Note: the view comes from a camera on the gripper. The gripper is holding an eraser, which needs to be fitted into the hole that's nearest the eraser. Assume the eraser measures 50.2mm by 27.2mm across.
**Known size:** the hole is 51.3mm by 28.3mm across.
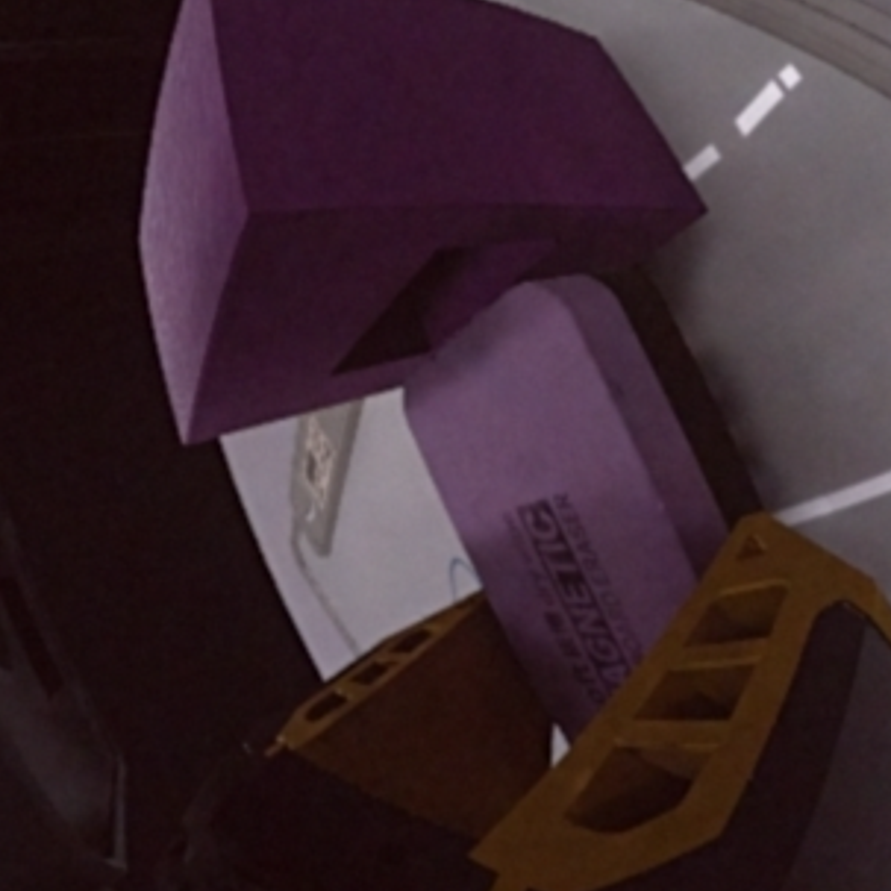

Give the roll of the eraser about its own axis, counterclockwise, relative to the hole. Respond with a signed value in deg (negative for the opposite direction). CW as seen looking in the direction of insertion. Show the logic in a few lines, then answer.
Across its leading end, its midline runs from (450, 361) to (576, 263)
Matched to the hole, that would run from (452, 361) to (574, 264)
So it's rolled about 2° clockwise
Answer: -2
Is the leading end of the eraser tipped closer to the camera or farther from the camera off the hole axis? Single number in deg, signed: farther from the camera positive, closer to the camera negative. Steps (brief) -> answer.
If it were straight, the eraser would be seen about 76° from end-on
It's seen about 76° from end-on
Its rear end leans 76 - 76 = 0°
Answer: 0
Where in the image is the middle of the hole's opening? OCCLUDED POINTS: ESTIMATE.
(433, 313)
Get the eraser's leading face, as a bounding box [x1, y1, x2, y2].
[407, 260, 613, 367]
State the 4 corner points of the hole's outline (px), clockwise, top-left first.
(438, 247), (563, 239), (430, 353), (328, 377)
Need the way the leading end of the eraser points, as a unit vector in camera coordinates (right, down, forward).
[-0.42, -0.89, 0.18]
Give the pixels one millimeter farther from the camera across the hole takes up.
1.5
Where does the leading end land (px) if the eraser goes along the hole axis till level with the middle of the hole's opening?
(489, 284)
